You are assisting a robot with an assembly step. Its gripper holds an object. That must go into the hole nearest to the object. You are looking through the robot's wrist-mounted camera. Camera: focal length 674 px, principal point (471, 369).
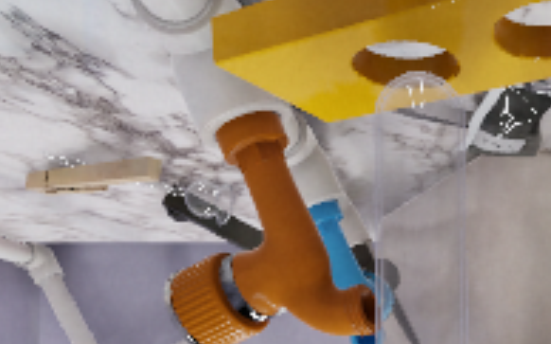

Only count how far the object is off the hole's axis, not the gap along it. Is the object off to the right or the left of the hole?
It's off to the right.

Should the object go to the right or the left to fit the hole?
It should go to the left.

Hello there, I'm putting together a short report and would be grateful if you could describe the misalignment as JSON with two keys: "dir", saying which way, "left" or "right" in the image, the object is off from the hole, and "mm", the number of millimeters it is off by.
{"dir": "right", "mm": 2.8}

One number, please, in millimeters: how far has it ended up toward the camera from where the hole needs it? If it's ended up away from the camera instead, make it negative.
-3.3 mm

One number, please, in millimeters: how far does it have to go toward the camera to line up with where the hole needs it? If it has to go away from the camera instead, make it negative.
+3.3 mm

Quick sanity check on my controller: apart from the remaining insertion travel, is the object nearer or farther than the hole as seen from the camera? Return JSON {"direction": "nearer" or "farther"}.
{"direction": "farther"}
